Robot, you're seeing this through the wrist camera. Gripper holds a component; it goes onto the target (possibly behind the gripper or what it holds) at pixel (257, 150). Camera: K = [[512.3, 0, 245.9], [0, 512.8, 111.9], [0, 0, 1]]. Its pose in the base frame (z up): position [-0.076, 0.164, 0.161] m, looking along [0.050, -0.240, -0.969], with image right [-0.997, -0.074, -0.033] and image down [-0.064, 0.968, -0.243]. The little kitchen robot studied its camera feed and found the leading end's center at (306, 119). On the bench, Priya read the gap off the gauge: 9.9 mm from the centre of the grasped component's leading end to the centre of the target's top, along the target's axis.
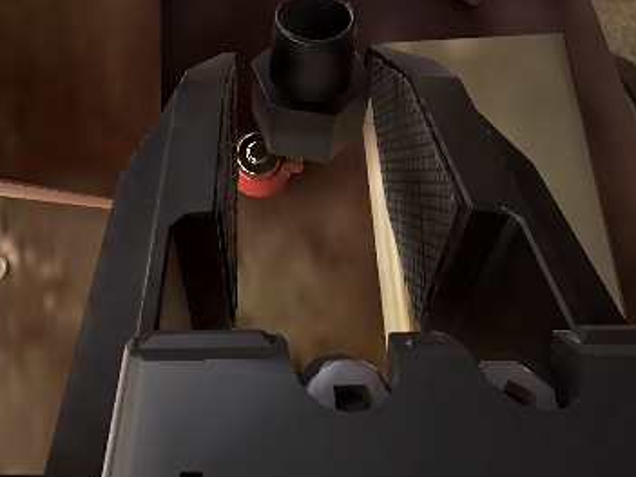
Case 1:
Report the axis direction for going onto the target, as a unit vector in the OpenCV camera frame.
[0.03, 0.24, 0.97]
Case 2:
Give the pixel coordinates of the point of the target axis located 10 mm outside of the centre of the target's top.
(257, 143)
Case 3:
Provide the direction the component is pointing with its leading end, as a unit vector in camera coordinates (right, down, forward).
[0.04, 0.64, 0.77]
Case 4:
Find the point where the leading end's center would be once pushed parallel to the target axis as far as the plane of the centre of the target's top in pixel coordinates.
(303, 129)
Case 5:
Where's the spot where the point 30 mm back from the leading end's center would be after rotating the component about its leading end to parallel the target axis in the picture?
(320, 79)
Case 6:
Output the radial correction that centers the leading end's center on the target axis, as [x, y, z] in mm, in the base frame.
[10.6, 6.1, 0.0]
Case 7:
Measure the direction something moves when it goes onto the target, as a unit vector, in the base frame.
[0.00, 0.00, -1.00]
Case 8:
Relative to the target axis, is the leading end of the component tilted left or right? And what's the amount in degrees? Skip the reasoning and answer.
0°
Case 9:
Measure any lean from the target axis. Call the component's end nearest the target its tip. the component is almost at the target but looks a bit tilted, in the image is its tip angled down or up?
its tip is angled down.
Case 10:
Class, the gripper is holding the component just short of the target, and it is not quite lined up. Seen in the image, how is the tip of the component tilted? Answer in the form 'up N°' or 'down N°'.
down 26°
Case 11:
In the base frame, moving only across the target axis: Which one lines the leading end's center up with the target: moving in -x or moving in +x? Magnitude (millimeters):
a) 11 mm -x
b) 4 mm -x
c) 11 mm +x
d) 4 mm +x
c
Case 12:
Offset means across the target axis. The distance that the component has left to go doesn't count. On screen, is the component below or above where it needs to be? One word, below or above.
above
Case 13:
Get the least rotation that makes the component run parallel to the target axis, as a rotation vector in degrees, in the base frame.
[-25, -2, 0]
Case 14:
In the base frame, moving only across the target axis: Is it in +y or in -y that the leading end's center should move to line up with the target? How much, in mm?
+y, 6 mm
